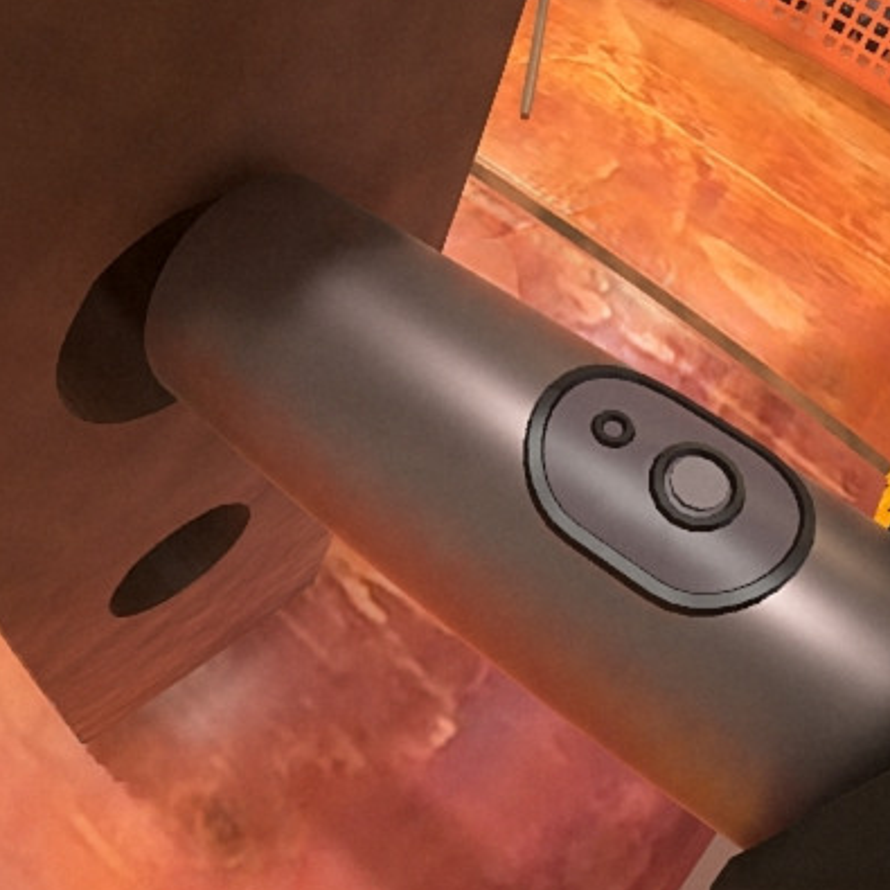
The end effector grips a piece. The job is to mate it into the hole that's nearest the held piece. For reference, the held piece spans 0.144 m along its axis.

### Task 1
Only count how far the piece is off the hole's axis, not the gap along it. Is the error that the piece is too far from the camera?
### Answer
No
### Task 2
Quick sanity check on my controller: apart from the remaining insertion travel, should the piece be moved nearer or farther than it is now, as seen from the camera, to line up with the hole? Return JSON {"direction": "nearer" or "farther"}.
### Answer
{"direction": "farther"}
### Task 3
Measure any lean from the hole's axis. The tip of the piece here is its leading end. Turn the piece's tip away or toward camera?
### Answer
toward
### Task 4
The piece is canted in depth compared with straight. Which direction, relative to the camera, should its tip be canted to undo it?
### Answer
Toward the camera
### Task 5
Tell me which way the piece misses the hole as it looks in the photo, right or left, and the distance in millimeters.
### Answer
Right, 5.9 millimeters
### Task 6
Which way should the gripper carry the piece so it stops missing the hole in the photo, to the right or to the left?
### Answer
It should carry it to the left.
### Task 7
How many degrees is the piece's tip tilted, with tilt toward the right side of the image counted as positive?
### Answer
-7°
